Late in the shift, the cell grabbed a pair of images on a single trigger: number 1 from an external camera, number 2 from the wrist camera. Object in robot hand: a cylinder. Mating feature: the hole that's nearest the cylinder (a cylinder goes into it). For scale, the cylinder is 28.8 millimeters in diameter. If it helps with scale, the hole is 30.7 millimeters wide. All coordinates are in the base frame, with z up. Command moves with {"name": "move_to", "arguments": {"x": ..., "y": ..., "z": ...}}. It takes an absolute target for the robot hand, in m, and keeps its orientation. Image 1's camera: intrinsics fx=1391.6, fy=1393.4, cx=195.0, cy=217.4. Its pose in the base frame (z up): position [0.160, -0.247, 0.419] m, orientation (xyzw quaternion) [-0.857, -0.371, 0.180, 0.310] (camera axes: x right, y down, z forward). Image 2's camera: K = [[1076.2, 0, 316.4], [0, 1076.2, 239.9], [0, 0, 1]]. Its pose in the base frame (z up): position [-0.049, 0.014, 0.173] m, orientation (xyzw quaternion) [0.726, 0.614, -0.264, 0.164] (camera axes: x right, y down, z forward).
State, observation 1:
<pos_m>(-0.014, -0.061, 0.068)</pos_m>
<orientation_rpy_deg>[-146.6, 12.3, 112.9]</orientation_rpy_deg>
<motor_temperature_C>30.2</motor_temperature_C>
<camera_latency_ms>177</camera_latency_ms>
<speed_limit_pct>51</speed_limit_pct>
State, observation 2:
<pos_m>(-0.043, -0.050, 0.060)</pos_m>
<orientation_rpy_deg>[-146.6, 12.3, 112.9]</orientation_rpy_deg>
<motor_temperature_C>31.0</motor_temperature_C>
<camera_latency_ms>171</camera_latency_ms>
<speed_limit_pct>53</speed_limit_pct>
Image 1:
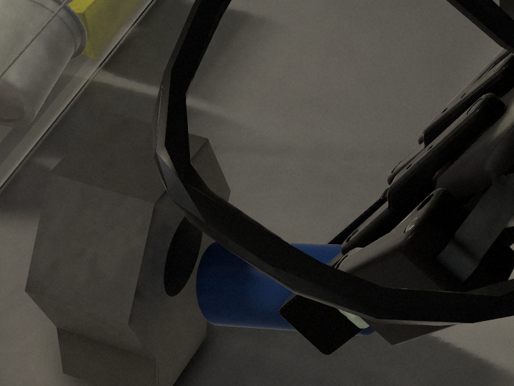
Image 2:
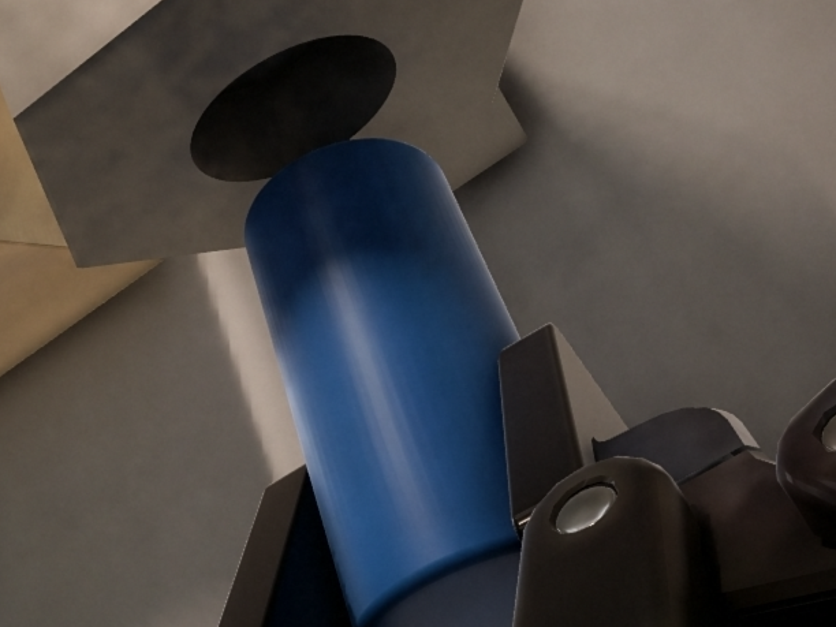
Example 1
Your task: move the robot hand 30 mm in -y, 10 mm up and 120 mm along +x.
{"name": "move_to", "arguments": {"x": 0.077, "y": -0.080, "z": 0.070}}
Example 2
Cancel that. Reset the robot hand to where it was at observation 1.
{"name": "move_to", "arguments": {"x": -0.014, "y": -0.061, "z": 0.068}}
